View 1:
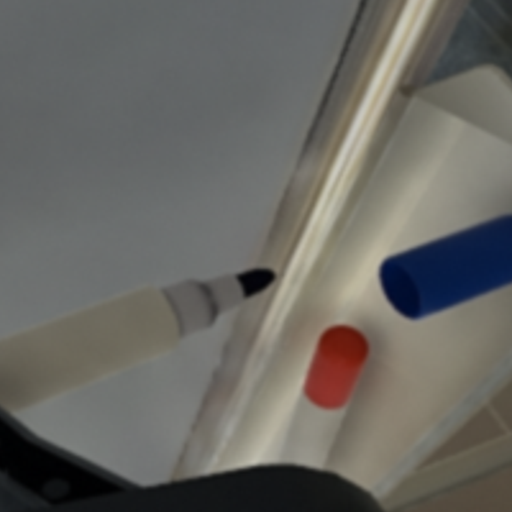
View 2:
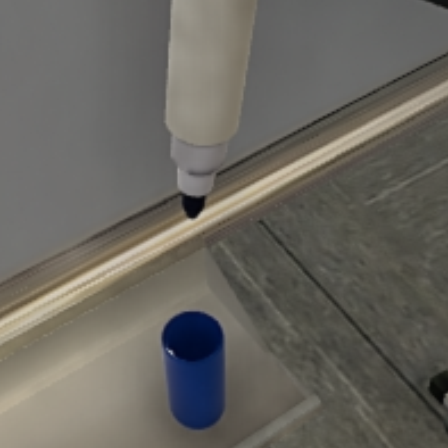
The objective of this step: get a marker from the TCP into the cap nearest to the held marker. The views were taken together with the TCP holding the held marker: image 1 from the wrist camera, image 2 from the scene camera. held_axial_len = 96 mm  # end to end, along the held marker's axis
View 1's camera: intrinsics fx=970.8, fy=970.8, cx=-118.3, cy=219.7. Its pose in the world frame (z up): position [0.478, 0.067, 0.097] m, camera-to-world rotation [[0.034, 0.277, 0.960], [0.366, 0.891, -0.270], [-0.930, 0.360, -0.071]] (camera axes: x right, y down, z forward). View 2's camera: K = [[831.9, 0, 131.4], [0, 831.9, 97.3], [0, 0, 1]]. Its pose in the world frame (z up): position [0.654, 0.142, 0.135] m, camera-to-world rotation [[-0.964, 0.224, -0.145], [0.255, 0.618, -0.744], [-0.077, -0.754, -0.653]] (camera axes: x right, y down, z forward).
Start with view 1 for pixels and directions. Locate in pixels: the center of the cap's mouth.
(400, 289)
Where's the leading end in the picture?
(274, 273)
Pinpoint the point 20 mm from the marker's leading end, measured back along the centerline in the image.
(161, 316)
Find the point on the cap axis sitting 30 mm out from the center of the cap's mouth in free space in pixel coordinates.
(230, 359)
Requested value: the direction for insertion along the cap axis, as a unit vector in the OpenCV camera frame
[0.93, -0.36, 0.07]
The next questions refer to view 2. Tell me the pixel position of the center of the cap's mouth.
(192, 336)
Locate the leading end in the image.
(191, 217)
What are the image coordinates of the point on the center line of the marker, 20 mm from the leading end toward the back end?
(201, 123)
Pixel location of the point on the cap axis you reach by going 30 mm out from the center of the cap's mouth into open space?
(186, 218)
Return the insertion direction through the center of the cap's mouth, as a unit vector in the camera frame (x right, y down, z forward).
[0.08, 0.75, 0.65]
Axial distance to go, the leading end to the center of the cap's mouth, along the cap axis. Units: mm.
18.8 mm
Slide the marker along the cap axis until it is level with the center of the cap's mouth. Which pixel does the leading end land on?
(195, 286)
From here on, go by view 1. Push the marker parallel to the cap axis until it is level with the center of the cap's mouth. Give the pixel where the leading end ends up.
(380, 230)
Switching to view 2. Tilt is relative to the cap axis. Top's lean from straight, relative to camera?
2° away from the camera.
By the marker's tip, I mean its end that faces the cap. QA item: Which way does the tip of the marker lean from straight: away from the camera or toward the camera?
The tip leans 2° toward the camera.
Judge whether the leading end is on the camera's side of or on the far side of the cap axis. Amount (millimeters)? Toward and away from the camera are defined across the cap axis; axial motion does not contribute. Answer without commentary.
10.0 mm to the far side
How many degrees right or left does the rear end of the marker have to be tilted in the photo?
6° left.
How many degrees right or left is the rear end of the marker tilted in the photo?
6° right.
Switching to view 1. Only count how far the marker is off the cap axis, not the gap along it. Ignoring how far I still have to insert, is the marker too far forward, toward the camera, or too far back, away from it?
It's too far forward.
